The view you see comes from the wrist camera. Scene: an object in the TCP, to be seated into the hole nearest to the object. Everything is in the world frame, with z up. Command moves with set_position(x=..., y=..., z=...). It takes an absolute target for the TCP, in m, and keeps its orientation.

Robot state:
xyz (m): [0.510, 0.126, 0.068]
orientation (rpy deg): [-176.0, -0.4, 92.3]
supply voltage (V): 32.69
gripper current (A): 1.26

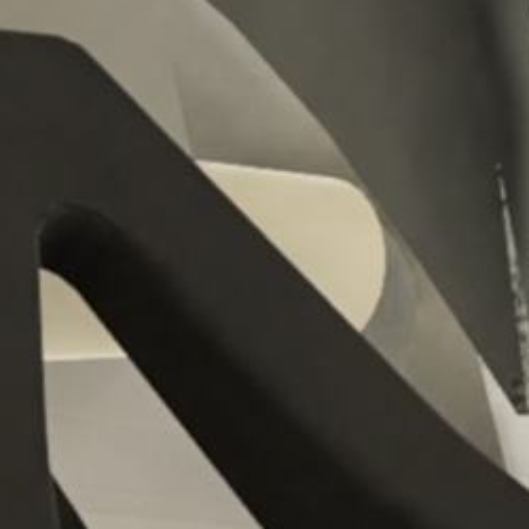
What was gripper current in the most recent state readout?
1.26 A
